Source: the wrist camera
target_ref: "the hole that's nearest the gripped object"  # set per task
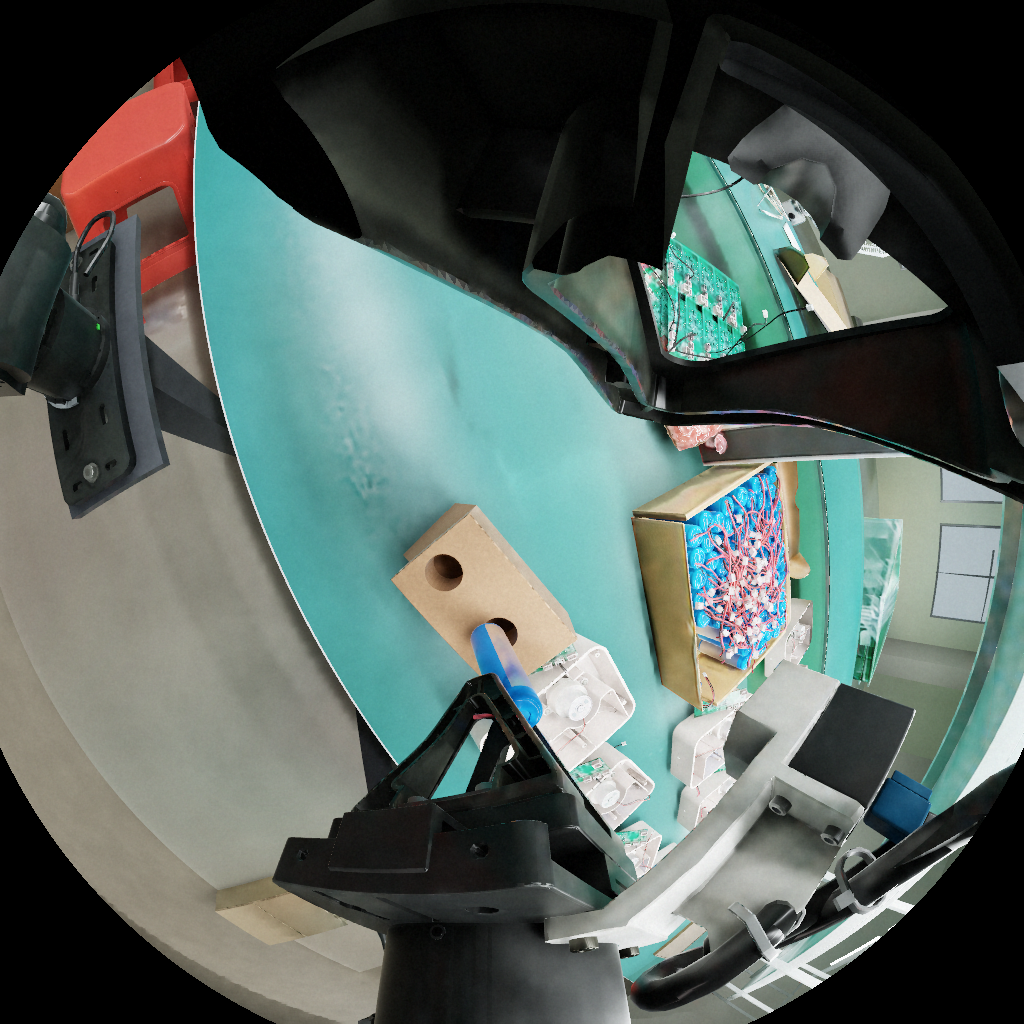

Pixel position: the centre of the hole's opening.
(499, 634)
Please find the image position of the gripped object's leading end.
(487, 637)
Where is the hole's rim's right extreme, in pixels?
(517, 636)
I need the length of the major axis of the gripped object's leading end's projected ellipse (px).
35
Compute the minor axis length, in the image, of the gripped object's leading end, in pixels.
29
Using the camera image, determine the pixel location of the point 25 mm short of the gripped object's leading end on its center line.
(497, 662)
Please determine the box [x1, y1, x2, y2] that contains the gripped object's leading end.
[470, 622, 504, 652]
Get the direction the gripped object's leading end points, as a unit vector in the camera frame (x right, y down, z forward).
[-0.25, -0.18, 0.95]
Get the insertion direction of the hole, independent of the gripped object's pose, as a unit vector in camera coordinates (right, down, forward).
[0.00, -0.11, 0.99]
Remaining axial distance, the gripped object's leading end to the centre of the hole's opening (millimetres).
4.9 mm
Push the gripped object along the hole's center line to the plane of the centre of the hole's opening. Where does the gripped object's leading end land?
(487, 633)
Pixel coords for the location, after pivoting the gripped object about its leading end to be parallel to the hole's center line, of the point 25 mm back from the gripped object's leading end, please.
(484, 659)
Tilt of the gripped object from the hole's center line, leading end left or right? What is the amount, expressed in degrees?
15° left
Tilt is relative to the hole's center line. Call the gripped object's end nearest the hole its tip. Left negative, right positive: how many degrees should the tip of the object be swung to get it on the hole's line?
15°
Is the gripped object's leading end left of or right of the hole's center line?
left
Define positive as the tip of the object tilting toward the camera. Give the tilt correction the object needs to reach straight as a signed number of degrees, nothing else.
-3
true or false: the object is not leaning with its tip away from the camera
true
